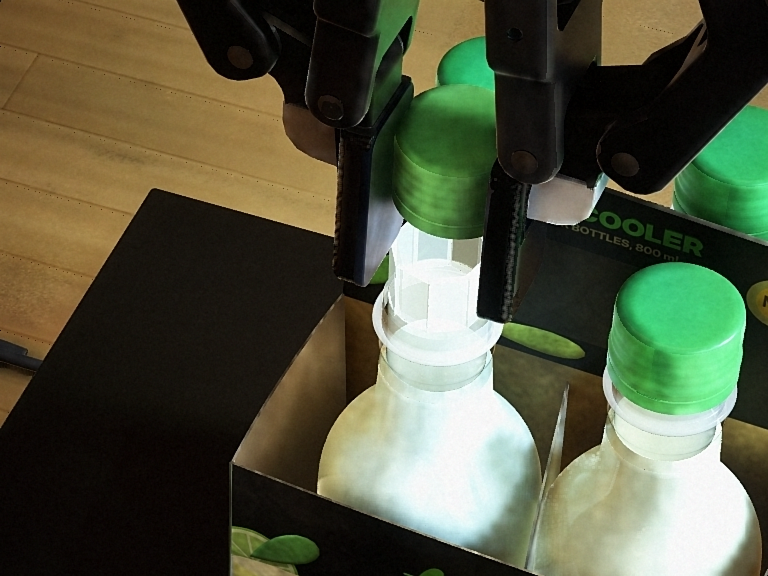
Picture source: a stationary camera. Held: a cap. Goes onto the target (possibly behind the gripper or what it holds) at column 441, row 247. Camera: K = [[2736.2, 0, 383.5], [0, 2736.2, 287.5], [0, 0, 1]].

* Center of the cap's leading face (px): (458, 190)
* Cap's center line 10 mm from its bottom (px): (459, 154)
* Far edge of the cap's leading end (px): (460, 142)
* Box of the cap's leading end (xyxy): [391, 142, 524, 240]
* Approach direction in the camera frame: [-0.02, 0.70, 0.71]
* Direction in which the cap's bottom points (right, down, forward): [-0.01, 0.66, 0.75]
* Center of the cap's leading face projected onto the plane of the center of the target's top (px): (455, 244)
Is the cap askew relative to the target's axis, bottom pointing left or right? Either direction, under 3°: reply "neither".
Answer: neither
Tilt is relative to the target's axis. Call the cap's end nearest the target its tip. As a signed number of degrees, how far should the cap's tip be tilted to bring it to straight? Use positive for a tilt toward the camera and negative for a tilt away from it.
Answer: +3°
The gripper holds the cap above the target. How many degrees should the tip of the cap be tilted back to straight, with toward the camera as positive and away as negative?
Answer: +3°
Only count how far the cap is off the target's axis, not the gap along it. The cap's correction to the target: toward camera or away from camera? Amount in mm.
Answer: Toward camera, 1 mm.
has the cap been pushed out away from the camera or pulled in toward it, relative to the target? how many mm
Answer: pushed out away from the camera, 1 mm
